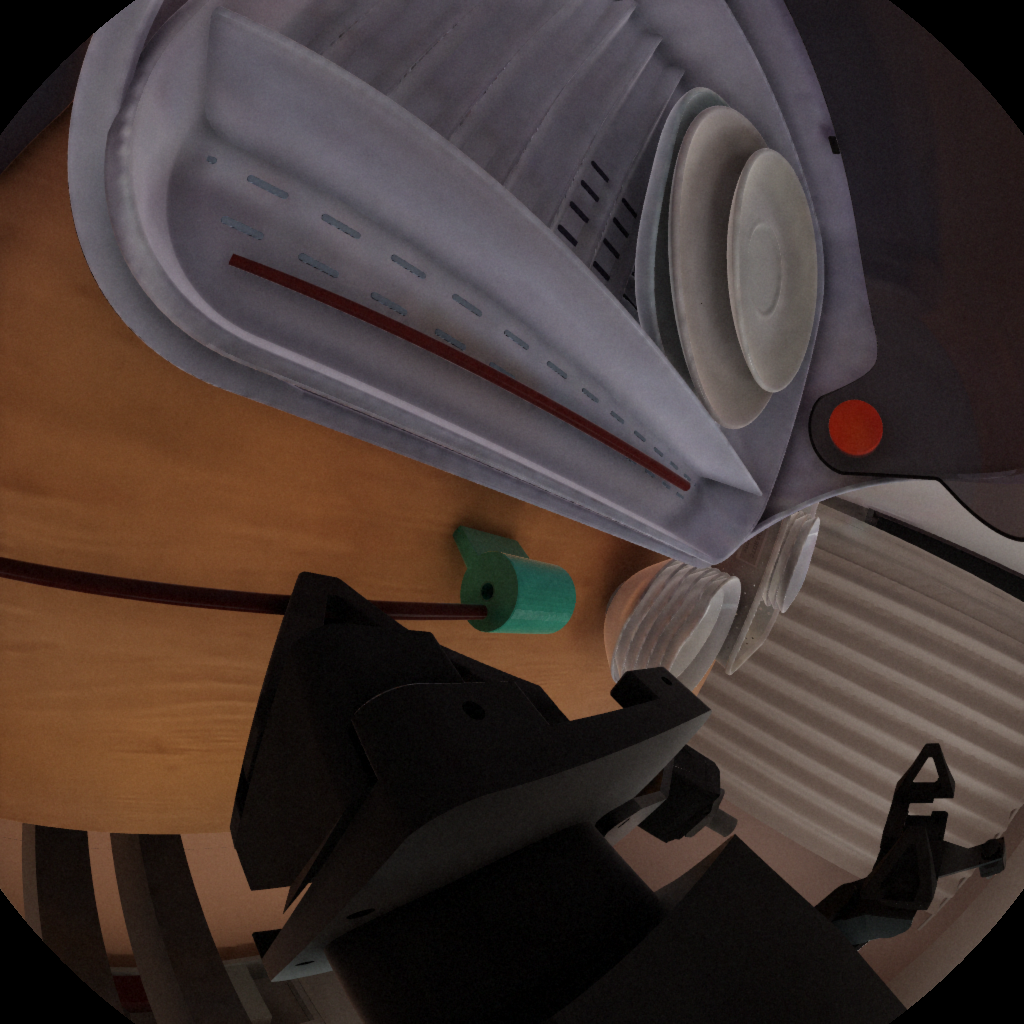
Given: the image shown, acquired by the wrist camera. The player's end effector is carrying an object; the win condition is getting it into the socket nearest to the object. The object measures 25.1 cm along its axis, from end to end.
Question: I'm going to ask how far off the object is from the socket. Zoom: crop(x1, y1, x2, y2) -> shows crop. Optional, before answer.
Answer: crop(420, 570, 520, 670)
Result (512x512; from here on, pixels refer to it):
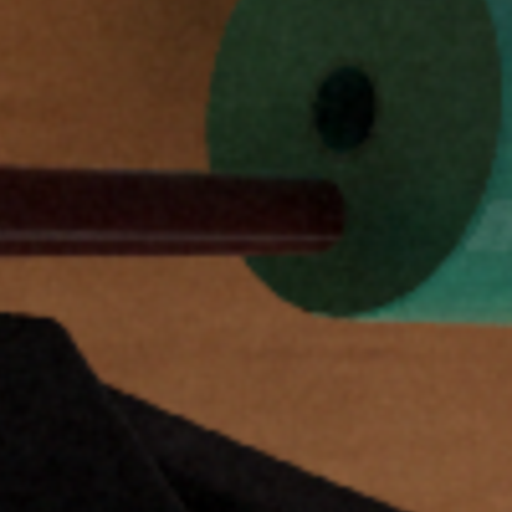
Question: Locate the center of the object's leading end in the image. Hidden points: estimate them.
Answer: (316, 214)
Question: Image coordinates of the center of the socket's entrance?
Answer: (344, 109)
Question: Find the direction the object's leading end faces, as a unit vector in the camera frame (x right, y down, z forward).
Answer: [0.61, 0.17, 0.77]
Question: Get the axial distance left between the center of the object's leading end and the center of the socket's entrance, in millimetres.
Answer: 4.3 mm
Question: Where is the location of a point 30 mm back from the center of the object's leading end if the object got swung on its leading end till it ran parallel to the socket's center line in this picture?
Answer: (22, 185)
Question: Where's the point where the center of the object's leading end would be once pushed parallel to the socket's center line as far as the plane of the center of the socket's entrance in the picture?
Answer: (353, 217)
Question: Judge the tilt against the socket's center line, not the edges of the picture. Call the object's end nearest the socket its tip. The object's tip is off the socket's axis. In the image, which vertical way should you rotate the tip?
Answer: Down
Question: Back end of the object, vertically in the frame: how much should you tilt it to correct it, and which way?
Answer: 3°, up
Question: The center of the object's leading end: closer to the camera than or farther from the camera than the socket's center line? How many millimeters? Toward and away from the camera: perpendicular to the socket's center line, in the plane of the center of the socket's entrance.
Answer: closer, 2.4 mm
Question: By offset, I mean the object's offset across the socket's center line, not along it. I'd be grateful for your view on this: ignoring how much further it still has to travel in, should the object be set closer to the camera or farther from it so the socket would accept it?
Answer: farther
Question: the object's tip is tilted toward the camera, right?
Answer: no
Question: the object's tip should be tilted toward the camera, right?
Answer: yes
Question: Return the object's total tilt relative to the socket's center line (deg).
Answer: 5°
